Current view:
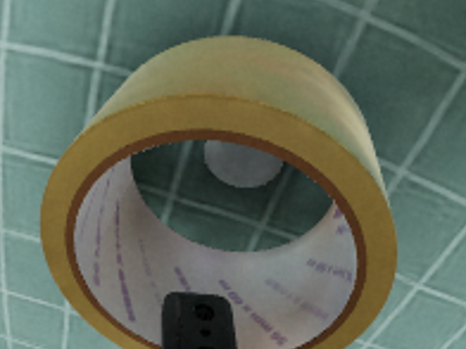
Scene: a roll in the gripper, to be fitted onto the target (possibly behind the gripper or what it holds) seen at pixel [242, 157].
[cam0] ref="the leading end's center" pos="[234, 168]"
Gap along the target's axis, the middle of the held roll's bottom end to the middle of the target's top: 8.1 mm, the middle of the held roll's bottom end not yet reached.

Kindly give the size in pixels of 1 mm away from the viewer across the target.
2.4

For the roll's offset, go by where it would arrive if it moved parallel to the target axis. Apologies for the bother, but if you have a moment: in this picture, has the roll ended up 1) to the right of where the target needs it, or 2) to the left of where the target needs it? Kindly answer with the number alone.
2

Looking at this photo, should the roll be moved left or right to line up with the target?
It should be moved right.

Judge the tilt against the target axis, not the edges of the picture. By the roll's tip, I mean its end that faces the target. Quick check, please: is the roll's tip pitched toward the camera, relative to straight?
No

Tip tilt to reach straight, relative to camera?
2° toward the camera.

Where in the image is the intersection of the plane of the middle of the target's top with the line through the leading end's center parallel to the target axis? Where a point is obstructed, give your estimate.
[236, 157]

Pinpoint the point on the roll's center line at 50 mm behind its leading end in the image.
[213, 260]

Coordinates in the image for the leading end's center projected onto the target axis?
[240, 168]
